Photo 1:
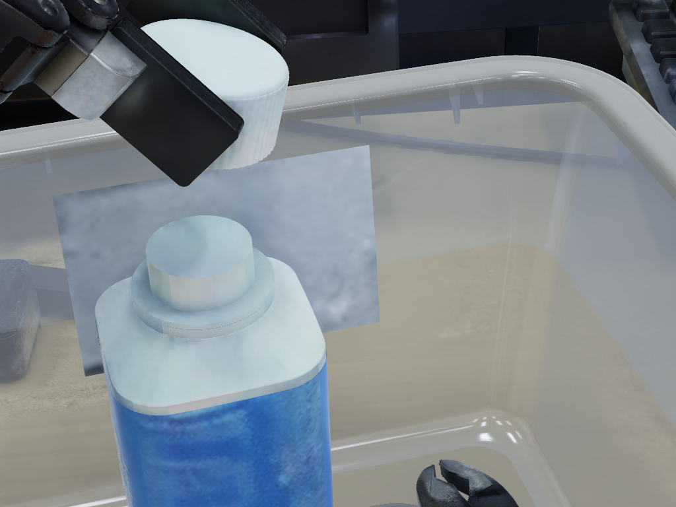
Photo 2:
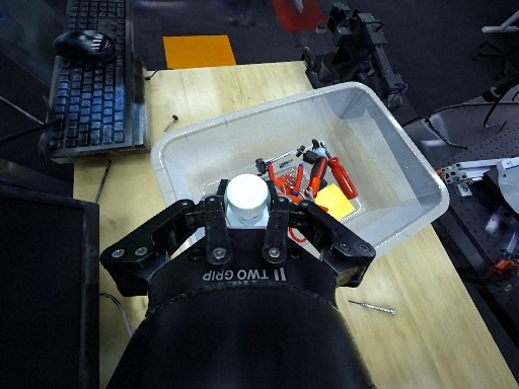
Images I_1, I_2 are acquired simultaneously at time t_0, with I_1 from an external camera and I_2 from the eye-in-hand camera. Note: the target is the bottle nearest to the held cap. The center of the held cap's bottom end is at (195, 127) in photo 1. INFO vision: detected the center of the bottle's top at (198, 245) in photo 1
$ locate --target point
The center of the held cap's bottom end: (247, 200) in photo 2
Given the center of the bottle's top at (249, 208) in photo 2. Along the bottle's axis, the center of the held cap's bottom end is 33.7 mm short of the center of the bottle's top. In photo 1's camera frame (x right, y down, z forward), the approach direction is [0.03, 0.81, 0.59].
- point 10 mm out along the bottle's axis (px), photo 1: (195, 214)
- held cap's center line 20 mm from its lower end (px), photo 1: (209, 56)
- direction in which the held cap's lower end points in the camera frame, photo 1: [-0.22, 0.81, 0.55]
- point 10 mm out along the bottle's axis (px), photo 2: (250, 206)
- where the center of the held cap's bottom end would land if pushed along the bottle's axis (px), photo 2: (246, 207)
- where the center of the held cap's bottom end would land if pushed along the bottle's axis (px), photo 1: (207, 236)

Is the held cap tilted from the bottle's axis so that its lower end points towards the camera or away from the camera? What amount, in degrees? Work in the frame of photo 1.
0°

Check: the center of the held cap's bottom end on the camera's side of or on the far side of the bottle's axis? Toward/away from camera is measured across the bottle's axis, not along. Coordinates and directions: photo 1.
far side

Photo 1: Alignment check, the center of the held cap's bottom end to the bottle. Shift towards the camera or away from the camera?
towards
